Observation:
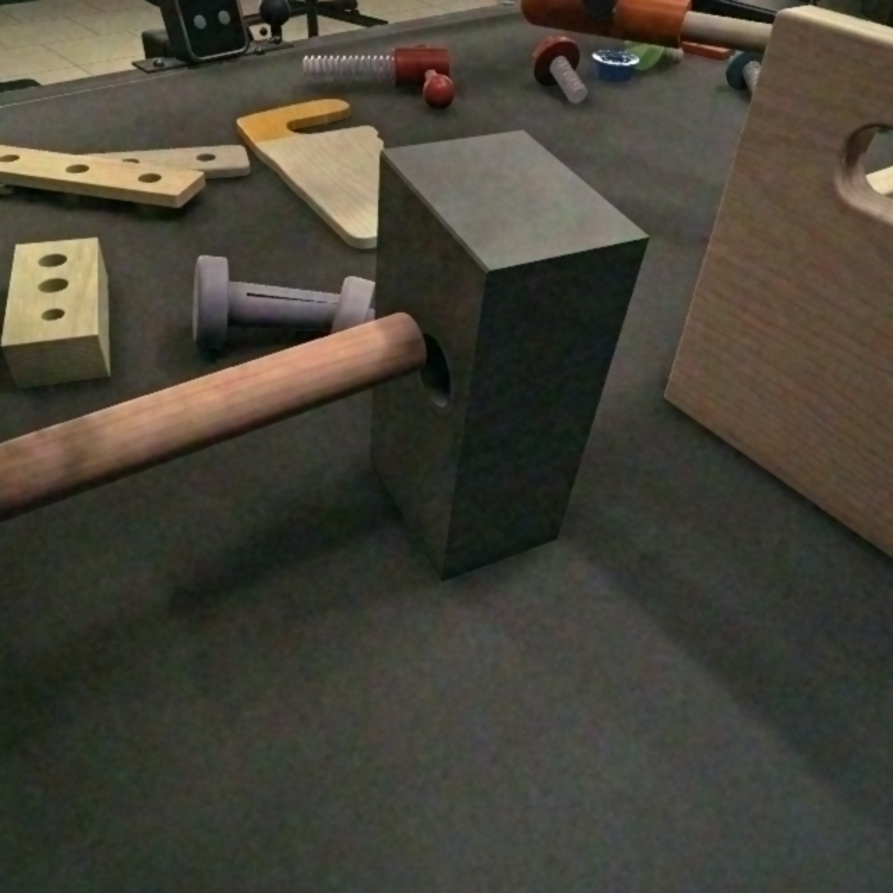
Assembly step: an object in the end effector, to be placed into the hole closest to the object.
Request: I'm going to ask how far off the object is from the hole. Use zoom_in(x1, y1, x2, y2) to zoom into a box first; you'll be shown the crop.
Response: zoom_in(140, 170, 510, 540)
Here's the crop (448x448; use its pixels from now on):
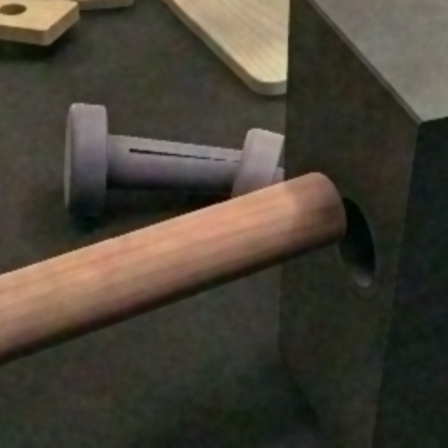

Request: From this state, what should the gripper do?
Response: Tilt the object's tail end 5° toward the top of the picture, pivoting on its leading end. Shift the object 7.6 mm toward the bottom of the picture and 5.8 mm away from the viewer. Then guide it straight in.

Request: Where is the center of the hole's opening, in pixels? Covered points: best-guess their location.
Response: [354, 242]

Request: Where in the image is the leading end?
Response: [331, 205]

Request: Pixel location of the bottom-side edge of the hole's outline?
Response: [365, 286]

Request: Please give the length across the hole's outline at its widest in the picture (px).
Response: 91 px

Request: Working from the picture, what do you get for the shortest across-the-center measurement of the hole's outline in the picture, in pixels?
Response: 35 px

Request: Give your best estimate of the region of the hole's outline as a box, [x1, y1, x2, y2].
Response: [334, 197, 375, 286]

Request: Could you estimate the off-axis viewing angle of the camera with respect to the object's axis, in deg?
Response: 68°

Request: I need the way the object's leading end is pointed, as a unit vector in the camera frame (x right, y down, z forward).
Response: [0.86, -0.35, 0.37]

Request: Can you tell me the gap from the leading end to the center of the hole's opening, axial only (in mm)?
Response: 5.0 mm

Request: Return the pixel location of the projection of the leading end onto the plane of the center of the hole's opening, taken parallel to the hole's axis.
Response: [356, 200]

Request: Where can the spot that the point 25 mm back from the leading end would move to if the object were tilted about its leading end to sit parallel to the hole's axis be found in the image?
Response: [202, 236]
